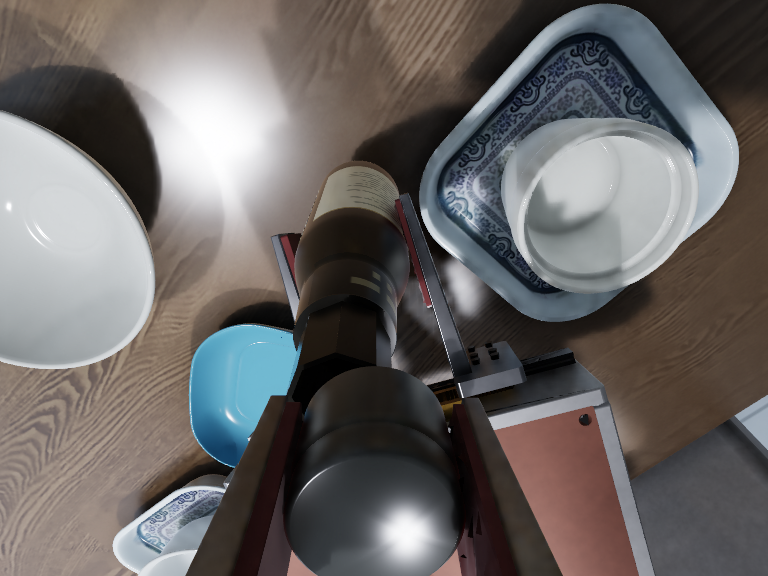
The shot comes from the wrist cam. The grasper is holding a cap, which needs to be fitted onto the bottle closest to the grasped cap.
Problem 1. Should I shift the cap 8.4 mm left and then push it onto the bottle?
No. Tilt the cap's tail end 11 degrees away from the camera, pivoting on its leading end. Then make that move, and push it straight on.
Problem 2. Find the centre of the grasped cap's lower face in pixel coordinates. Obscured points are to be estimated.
[374, 430]
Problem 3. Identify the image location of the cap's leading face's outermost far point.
[370, 489]
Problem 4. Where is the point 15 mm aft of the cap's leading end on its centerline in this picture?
[374, 478]
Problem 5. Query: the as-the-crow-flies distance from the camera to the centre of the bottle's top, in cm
11.4 cm
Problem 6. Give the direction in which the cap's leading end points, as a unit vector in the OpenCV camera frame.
[-0.02, -0.29, 0.96]
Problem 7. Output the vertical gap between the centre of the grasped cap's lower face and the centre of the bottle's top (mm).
11.7
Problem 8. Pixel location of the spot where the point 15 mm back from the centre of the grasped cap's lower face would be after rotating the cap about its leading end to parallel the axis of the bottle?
[374, 489]
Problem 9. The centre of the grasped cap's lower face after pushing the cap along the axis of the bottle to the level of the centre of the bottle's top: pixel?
[374, 394]
